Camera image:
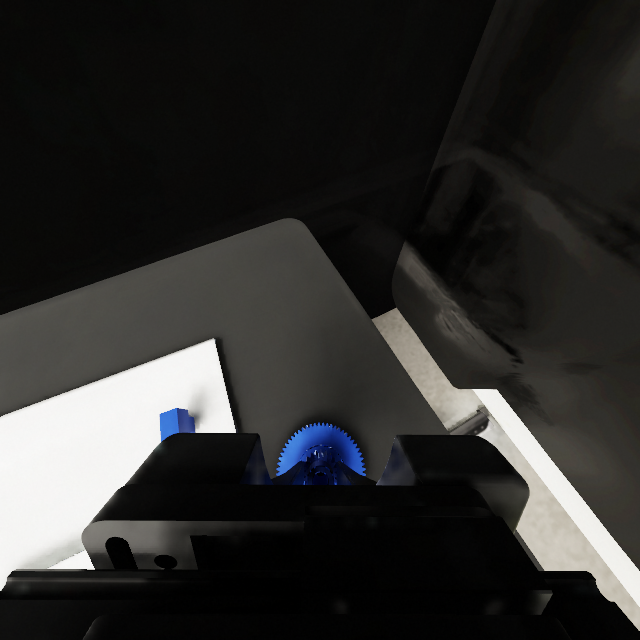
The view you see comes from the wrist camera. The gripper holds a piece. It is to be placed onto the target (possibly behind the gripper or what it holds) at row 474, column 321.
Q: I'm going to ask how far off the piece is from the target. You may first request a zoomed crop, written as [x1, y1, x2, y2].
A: [280, 390, 400, 510]
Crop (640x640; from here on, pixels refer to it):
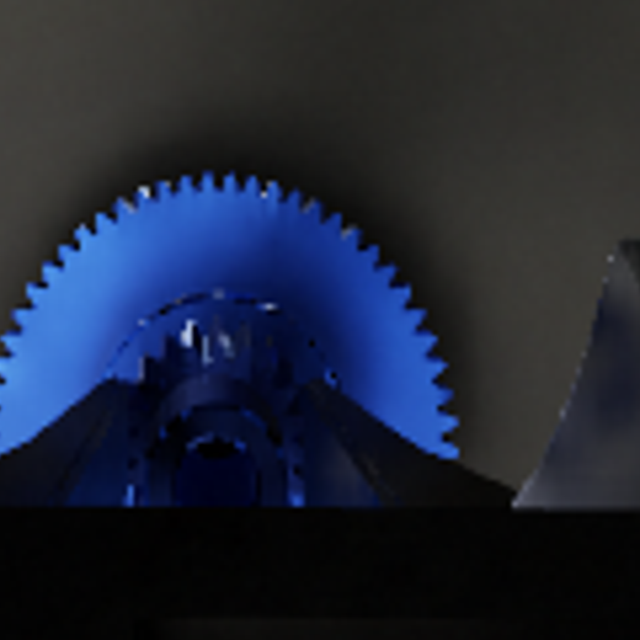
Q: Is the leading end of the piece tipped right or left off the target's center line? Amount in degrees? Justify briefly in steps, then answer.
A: Leading end at (214, 419)
20 mm back along its center line: (216, 485)
If it were straight, that would be at (213, 446)
The difference has a component of 2.3 px right
At about 9.33 px/mm, that's 2.3 / 9.33 = 0.2 mm
Its back end leans asin(0.2 / 20) = 1° that way, so its leading end points left
So: left, 1°
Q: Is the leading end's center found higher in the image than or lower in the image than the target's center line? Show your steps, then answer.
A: Leading end at (214, 419), target at (218, 450)
Gap along the axis ≈ 3.9 mm
Pushed straight on, it lands at (214, 415)
Its miss has a component of 34.9 px toward the top of the picture
Scale that way ≈ 9.58 px/mm
Offset = 34.9 / 9.58 = 3.6 mm
So: higher
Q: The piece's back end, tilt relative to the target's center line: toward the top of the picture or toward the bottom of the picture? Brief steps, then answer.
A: Leading end at (214, 419)
20 mm back along its center line: (216, 485)
If it were straight, that would be at (213, 446)
The difference has a component of 39.5 px toward the bottom of the picture
At about 11.28 px/mm, that's 39.5 / 11.28 = 3.5 mm
Its back end leans asin(3.5 / 20) = 10° that way, so its leading end points toward the top of the picture
So: down
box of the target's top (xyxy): [83, 295, 353, 620]
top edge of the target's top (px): (218, 295)
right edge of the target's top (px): (354, 450)
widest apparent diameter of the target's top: 325 px
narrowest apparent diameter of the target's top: 269 px
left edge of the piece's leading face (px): (122, 420)
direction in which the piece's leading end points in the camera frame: [-0.01, 0.28, 0.96]
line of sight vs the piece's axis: 17°
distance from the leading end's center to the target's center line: 3.7 mm
